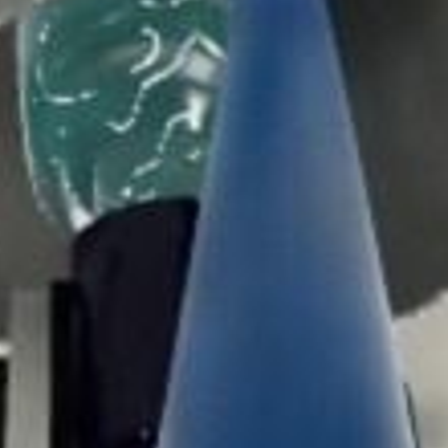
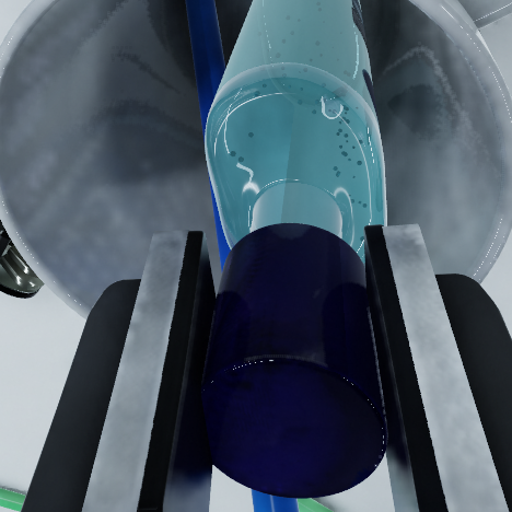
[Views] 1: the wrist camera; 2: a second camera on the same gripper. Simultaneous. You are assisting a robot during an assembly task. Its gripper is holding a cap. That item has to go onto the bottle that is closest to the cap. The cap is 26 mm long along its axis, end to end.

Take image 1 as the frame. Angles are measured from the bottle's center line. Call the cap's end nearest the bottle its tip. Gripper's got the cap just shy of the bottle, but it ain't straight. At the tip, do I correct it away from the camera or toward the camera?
Away

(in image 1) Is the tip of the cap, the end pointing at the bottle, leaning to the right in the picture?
Yes

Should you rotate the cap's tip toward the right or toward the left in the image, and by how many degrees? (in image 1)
Toward the left, 2°

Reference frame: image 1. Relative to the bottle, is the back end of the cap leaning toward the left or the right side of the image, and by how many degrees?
Toward the left side, 2 degrees

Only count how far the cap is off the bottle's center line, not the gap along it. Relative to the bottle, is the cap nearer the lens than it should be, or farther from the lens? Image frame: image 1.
Nearer

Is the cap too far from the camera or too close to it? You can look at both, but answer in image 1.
Too close to the camera, by 2 mm.

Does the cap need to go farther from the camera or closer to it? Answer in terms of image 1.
Farther from the camera, by 2 mm.
